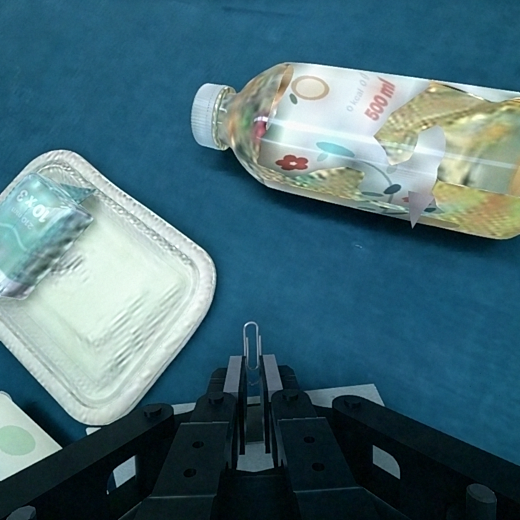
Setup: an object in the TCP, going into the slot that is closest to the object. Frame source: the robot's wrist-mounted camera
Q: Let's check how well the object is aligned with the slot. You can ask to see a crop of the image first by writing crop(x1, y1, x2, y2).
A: crop(190, 280, 330, 420)
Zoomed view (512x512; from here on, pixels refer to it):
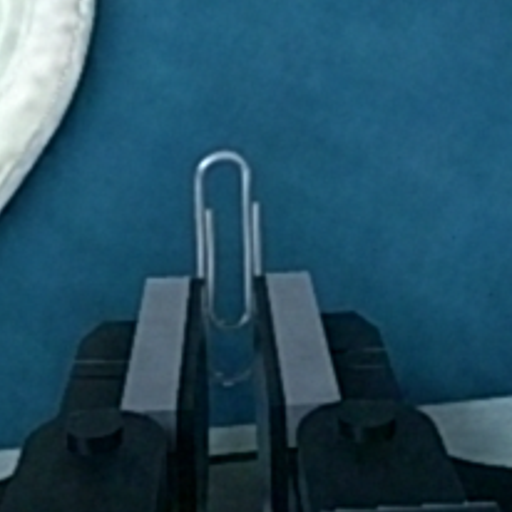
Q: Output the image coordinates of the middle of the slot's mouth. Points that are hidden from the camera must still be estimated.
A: (227, 458)
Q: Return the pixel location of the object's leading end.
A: (233, 383)
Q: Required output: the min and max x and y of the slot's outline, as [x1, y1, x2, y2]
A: [189, 449, 264, 467]
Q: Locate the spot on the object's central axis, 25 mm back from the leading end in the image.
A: (227, 180)
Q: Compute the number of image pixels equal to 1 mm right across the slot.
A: 8.1
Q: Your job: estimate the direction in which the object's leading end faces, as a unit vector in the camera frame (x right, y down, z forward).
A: [0.03, 1.00, 0.09]
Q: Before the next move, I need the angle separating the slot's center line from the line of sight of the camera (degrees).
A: 62 degrees
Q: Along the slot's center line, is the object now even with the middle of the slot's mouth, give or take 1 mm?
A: No
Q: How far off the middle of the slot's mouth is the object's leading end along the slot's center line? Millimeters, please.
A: 11.6 mm
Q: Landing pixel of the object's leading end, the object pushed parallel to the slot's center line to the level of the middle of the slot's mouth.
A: (249, 474)
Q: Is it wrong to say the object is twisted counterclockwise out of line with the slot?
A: No
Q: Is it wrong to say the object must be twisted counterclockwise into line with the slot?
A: Yes
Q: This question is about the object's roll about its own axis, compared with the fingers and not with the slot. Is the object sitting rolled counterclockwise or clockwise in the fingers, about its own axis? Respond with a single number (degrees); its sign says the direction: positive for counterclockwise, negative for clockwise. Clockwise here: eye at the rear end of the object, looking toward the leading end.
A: 17
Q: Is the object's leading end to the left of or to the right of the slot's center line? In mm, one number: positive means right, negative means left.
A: 2.4
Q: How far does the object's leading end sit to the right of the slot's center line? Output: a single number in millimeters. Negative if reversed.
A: 2.4
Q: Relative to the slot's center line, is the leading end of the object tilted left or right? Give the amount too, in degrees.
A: Left, 8 degrees
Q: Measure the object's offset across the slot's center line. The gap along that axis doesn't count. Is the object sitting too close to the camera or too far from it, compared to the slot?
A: Too close
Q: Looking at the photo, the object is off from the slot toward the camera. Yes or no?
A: Yes
